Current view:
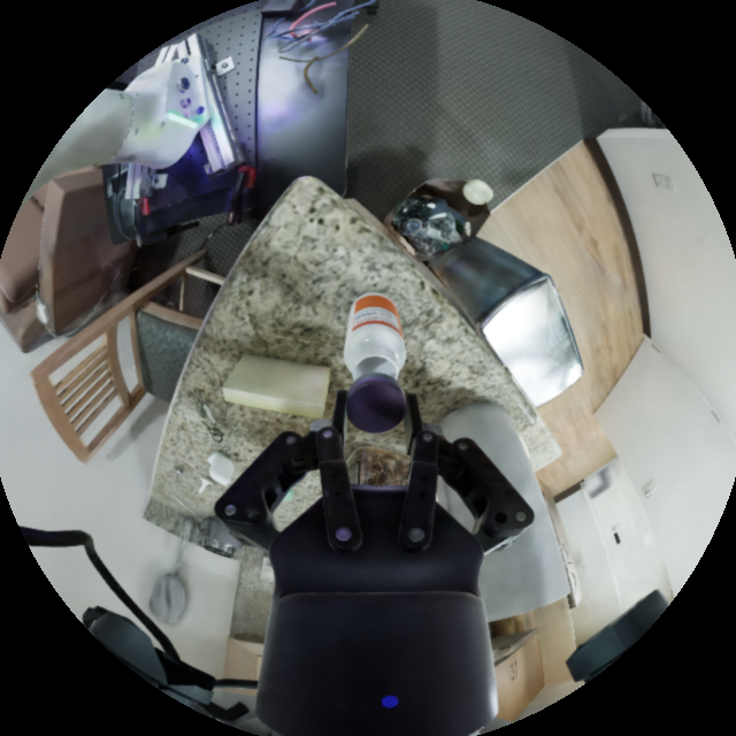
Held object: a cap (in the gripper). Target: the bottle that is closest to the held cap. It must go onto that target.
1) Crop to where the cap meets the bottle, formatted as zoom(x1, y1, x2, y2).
zoom(330, 320, 460, 450)
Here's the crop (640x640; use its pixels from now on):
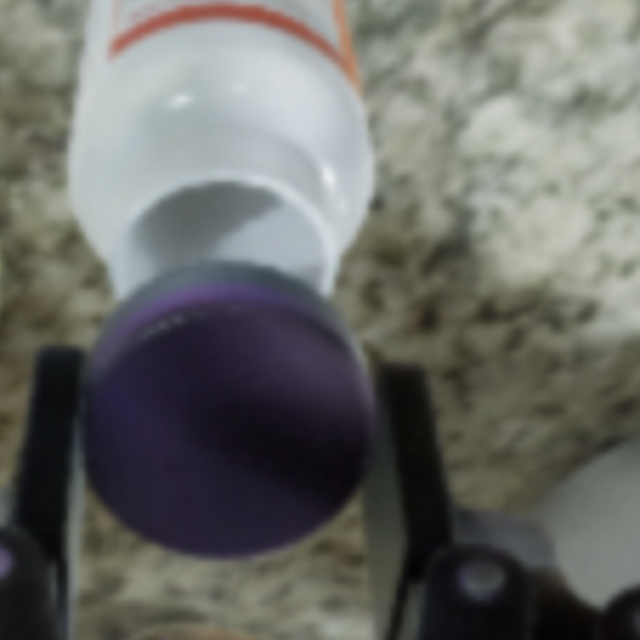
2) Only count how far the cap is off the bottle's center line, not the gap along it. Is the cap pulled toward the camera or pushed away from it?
pushed
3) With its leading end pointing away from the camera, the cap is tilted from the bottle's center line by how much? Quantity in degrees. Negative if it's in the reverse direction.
16
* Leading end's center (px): (224, 391)
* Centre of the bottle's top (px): (223, 266)
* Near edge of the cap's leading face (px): (219, 259)
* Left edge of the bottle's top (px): (107, 269)
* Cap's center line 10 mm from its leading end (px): (227, 427)
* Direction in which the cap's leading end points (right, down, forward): [-0.01, -0.37, 0.93]
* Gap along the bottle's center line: 22 mm
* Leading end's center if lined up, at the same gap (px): (225, 367)
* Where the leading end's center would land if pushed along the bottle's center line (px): (221, 289)
